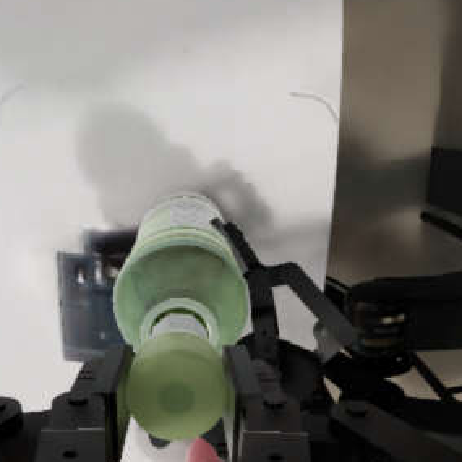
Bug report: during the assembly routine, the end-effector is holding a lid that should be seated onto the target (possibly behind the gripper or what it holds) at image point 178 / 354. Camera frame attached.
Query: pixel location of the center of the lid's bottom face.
(177, 375)
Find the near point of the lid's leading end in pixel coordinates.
(179, 331)
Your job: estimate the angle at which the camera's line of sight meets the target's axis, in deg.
27
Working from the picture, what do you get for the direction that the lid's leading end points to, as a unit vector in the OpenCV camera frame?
[0.03, -0.07, 1.00]
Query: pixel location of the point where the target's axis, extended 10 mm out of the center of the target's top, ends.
(178, 367)
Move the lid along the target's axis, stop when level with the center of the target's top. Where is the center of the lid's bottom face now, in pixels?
(179, 328)
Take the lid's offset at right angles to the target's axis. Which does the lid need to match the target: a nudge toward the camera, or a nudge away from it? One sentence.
It needs a nudge away from the camera.
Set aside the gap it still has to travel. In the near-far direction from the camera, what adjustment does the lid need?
Move it farther from the camera.
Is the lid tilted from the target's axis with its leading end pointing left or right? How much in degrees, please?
0°
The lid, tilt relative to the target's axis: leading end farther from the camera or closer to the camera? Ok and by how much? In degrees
8° farther
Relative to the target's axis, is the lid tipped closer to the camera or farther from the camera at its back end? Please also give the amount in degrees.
8° closer
